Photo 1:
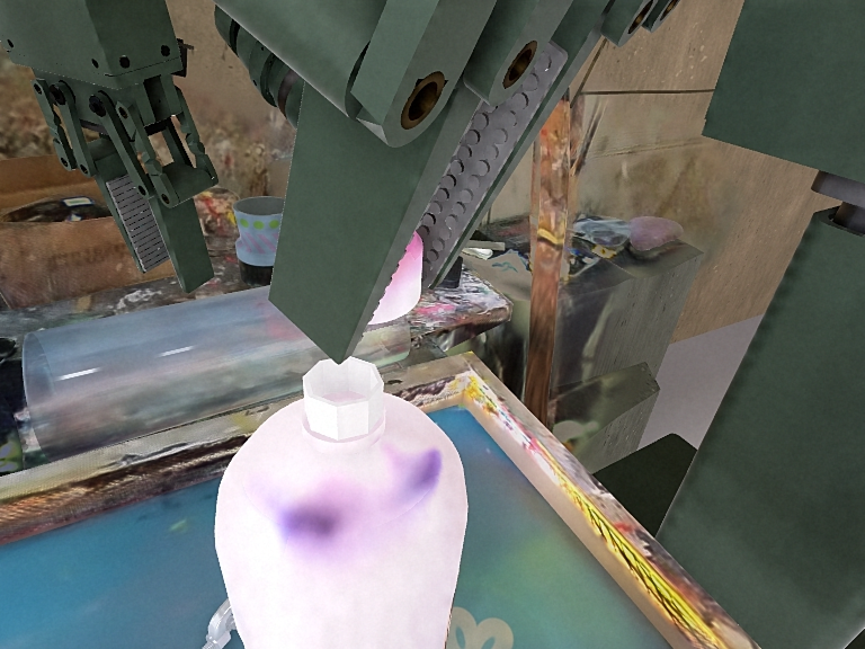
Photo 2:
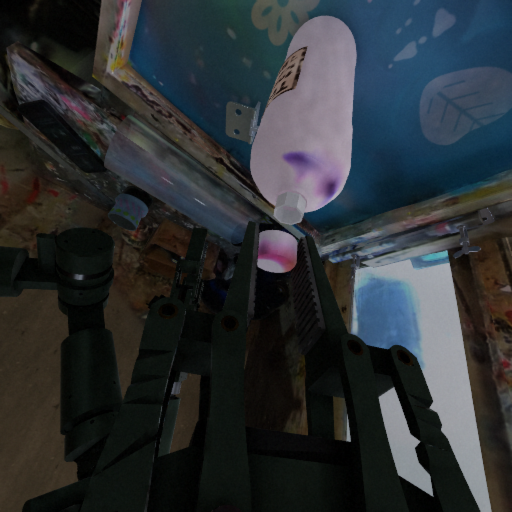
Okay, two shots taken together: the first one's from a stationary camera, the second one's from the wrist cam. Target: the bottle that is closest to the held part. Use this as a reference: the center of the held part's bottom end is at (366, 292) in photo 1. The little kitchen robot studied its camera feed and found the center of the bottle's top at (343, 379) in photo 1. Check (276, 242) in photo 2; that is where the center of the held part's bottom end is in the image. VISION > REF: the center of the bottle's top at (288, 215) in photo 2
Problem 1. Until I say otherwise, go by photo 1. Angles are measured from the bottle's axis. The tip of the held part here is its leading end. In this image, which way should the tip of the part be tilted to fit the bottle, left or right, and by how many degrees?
Left, 2 degrees

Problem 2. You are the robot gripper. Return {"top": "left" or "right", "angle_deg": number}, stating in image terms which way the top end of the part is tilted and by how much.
{"top": "left", "angle_deg": 2}

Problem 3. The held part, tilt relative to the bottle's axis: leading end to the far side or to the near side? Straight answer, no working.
far side
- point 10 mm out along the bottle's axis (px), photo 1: (342, 350)
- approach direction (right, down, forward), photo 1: [-0.07, 0.83, 0.55]
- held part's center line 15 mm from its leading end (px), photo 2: (273, 262)
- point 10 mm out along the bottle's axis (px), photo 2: (285, 226)
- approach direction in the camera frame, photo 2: [0.24, -0.85, 0.46]
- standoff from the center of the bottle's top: 28 mm
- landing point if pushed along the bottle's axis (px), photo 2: (284, 209)
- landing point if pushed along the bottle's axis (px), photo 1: (366, 378)

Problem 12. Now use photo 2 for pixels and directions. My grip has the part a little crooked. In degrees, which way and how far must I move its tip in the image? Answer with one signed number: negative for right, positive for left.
-6°

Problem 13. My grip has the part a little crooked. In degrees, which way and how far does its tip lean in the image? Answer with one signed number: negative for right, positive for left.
6°

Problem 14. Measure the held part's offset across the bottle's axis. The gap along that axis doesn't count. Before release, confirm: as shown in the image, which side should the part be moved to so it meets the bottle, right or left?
Right

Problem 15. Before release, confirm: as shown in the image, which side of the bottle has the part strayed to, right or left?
Left

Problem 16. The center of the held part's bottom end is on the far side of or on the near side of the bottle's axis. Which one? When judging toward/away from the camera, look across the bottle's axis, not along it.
near side

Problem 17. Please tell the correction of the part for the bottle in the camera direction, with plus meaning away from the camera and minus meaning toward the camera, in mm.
+5 mm
